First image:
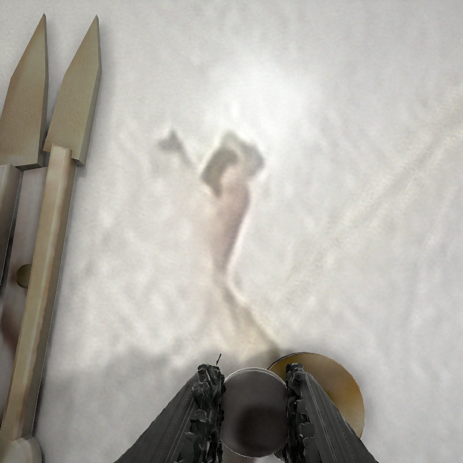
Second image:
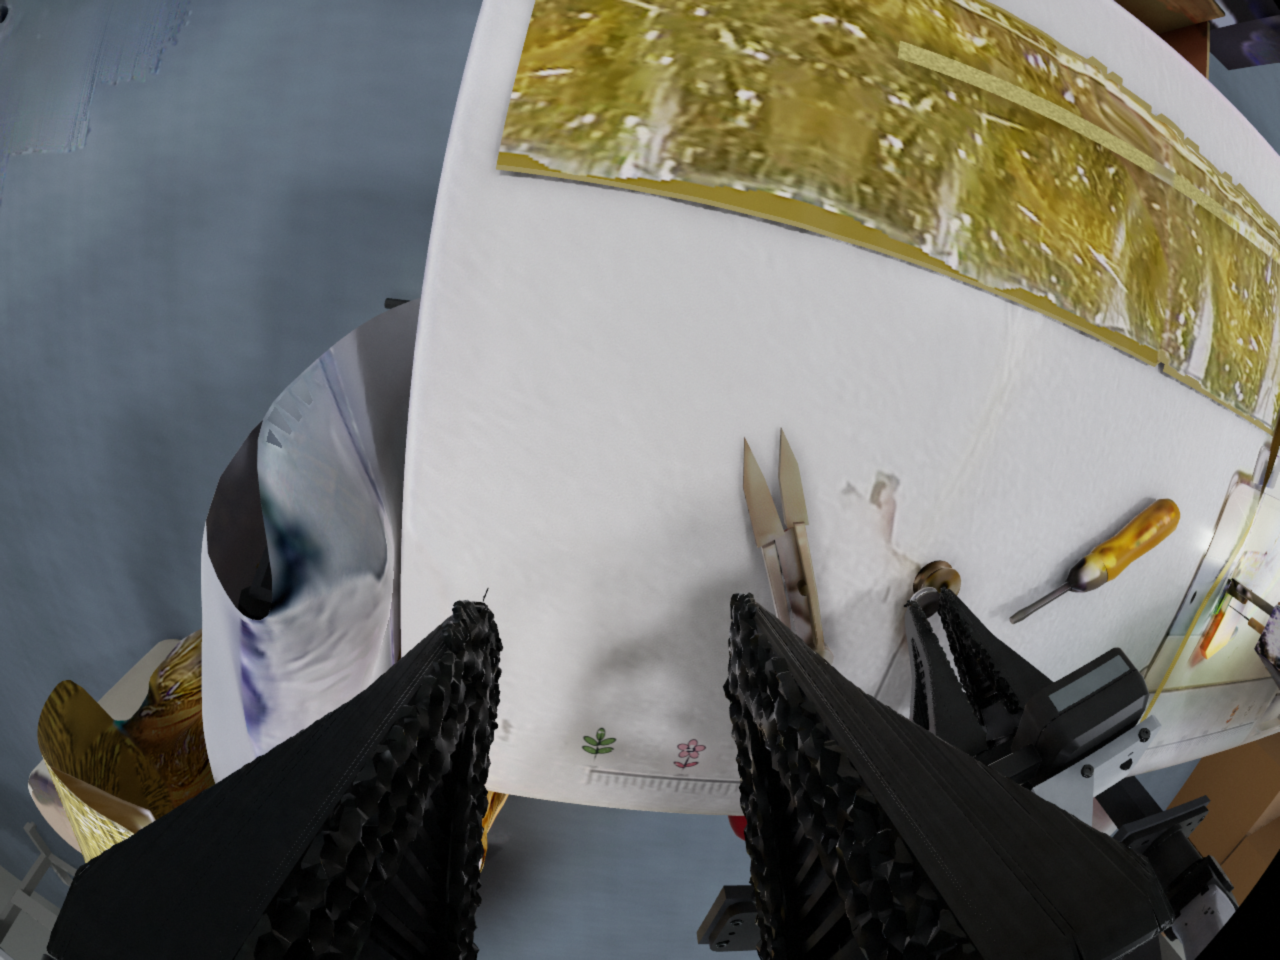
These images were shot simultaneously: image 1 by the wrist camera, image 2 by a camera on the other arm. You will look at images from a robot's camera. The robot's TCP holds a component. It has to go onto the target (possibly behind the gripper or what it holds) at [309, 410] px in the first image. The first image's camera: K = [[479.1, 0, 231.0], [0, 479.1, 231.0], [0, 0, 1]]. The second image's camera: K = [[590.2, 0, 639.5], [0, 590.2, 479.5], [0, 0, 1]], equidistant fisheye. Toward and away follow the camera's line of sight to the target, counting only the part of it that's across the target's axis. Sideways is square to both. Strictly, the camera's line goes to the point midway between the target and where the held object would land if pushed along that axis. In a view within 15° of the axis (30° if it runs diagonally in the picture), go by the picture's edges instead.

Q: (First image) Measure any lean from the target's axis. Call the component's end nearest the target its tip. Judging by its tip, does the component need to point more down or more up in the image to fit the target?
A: down

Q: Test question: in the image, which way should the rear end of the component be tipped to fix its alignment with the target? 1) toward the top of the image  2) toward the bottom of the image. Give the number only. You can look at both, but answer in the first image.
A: 1

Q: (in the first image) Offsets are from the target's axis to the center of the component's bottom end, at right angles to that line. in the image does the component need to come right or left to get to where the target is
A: right
